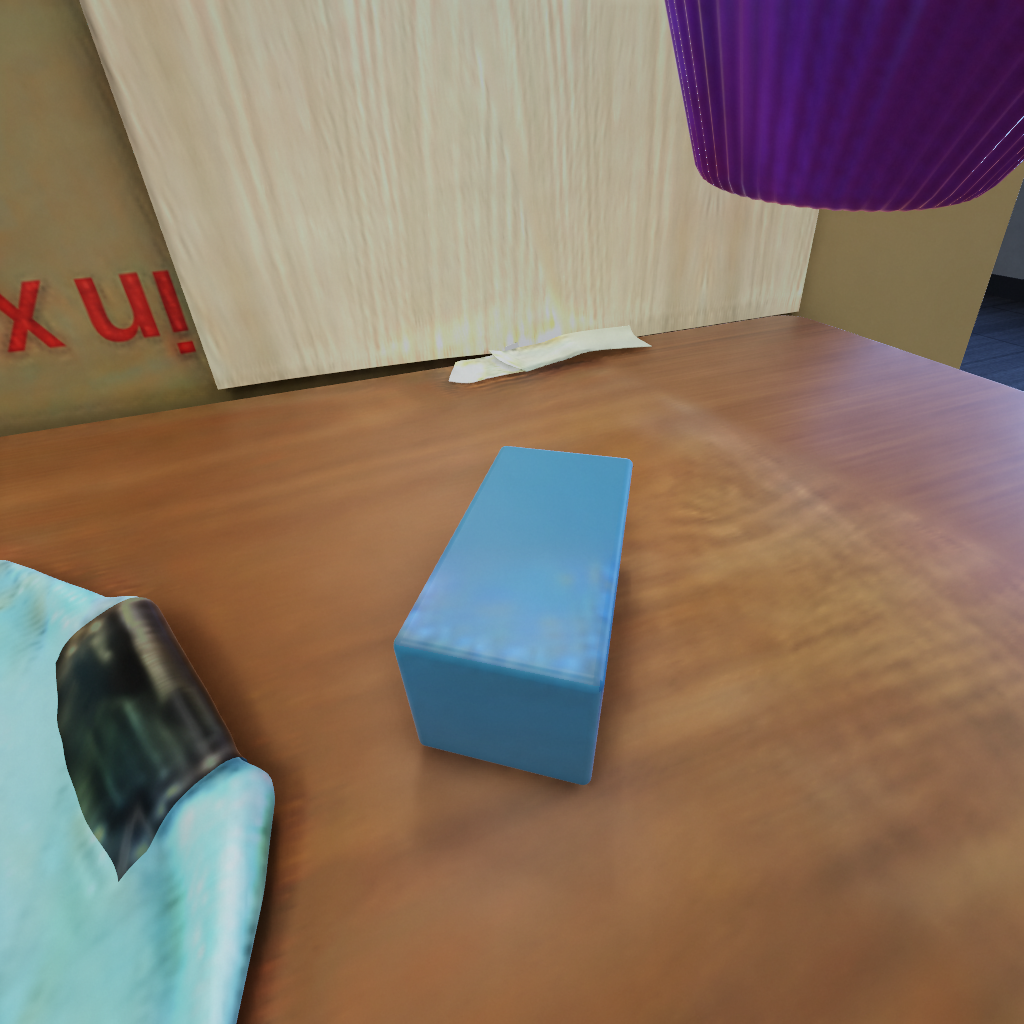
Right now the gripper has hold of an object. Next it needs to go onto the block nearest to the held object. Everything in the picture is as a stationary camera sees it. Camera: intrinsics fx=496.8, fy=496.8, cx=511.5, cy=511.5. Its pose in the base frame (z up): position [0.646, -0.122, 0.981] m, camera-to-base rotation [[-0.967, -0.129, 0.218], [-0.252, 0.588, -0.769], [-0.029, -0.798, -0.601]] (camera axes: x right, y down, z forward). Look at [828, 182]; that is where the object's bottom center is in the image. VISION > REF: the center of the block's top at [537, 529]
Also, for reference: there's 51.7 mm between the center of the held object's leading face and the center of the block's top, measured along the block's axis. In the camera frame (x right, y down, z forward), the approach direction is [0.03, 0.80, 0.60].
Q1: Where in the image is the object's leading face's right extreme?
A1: [981, 186]
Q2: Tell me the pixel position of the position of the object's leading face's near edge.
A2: [855, 217]
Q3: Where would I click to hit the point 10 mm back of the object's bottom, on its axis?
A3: [869, 66]
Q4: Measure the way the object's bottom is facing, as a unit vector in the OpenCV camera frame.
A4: [0.02, 0.72, 0.70]
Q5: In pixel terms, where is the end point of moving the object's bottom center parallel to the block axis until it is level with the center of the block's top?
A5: [726, 529]
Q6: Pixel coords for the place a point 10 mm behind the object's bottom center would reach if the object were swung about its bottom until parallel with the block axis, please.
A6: [862, 67]
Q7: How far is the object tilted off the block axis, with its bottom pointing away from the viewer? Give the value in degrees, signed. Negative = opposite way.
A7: +6.7
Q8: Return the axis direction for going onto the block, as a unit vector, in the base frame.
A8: [0.00, 0.00, -1.00]
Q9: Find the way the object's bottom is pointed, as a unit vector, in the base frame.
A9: [0.04, -0.12, -0.99]
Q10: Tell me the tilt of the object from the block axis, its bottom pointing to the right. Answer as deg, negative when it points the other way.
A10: -2.2
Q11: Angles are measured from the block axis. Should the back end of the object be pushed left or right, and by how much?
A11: Left, 2.2°
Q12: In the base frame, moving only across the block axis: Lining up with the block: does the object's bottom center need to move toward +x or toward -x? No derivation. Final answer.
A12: +x
